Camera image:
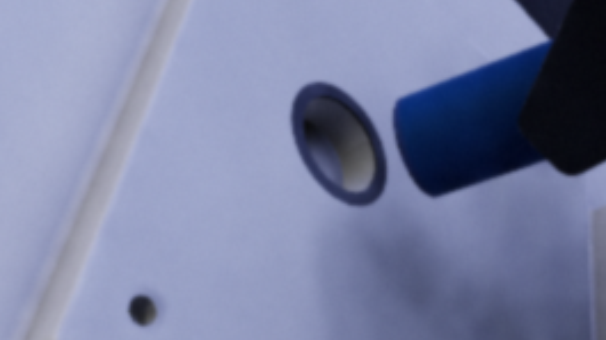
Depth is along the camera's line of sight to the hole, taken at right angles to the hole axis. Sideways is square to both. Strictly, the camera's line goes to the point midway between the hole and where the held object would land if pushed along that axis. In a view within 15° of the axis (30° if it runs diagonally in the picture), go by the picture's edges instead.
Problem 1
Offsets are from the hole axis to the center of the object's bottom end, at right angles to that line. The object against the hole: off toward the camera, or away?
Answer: toward the camera

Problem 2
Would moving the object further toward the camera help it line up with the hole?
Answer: No

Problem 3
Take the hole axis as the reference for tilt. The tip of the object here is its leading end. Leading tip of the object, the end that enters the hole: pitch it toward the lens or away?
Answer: Away

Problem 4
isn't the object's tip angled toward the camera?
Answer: yes

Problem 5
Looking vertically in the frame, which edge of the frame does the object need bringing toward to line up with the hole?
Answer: The top edge

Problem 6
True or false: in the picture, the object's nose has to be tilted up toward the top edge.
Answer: False

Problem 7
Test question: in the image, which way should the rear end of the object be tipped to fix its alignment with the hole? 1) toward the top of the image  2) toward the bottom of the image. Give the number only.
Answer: 1

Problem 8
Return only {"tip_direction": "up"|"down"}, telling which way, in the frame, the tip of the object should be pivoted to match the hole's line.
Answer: {"tip_direction": "down"}
